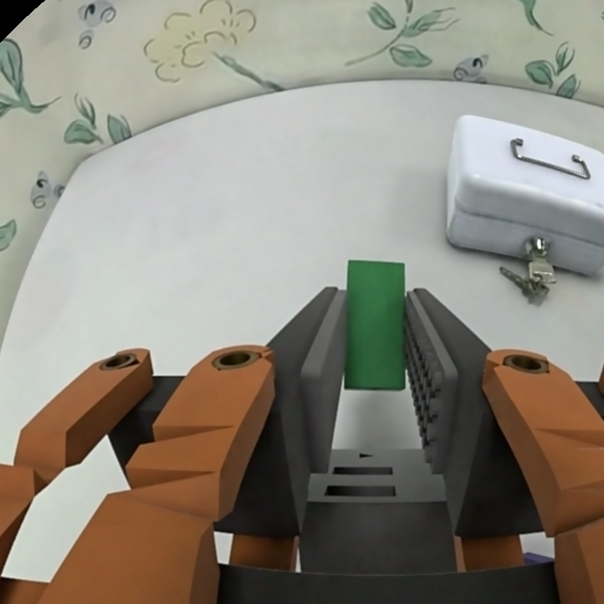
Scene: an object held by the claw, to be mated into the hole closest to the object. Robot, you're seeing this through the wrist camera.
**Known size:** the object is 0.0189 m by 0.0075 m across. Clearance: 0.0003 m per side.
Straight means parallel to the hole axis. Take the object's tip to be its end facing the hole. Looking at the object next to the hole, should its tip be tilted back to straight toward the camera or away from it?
Its tip should be tilted back away from the camera.
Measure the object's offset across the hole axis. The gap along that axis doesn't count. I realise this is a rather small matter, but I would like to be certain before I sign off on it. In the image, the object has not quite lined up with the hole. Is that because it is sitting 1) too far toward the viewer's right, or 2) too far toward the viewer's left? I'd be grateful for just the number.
1
